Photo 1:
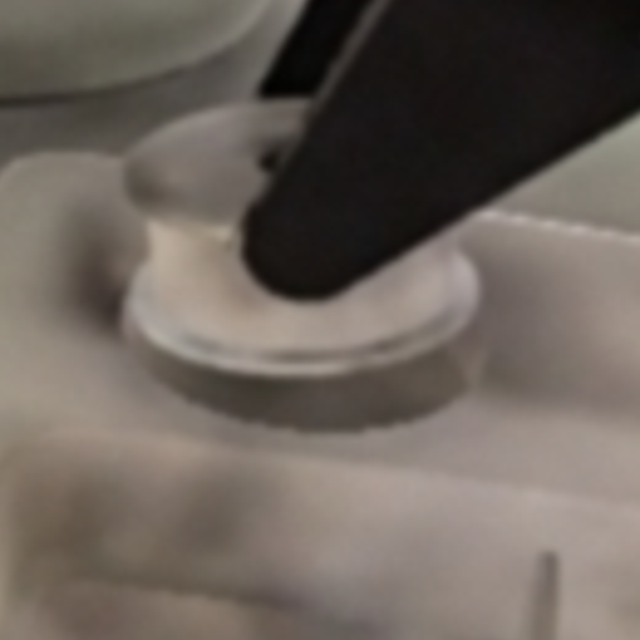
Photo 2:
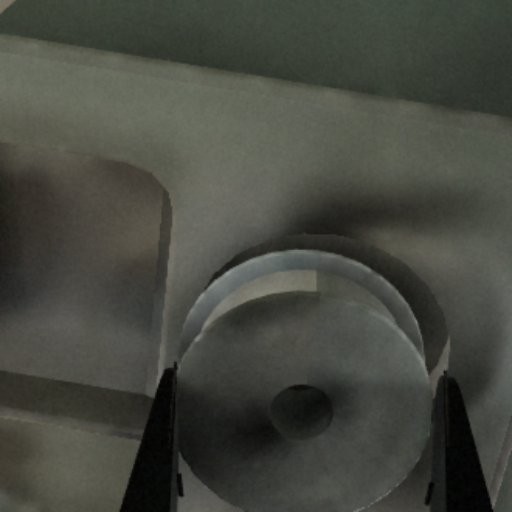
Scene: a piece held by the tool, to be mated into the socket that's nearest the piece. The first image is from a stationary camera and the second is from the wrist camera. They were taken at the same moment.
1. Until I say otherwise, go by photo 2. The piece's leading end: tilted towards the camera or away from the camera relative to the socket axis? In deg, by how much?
away, 8°

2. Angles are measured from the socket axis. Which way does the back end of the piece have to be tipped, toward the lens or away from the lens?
Away from the lens

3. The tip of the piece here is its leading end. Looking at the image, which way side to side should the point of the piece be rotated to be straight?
Right

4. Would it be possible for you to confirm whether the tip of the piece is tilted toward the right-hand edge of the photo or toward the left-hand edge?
It is tilted toward the left-hand edge.

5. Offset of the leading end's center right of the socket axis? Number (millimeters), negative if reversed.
-1.6

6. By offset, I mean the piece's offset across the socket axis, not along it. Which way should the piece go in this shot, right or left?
It should go right.
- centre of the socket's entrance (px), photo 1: (304, 325)
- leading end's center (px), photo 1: (304, 295)
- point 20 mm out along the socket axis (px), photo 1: (336, 85)
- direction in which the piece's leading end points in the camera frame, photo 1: [-0.03, 0.80, 0.60]
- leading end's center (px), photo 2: (300, 362)
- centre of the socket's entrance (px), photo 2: (318, 347)
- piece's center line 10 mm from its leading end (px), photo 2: (301, 410)
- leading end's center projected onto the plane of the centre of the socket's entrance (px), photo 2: (303, 343)
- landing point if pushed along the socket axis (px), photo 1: (298, 336)
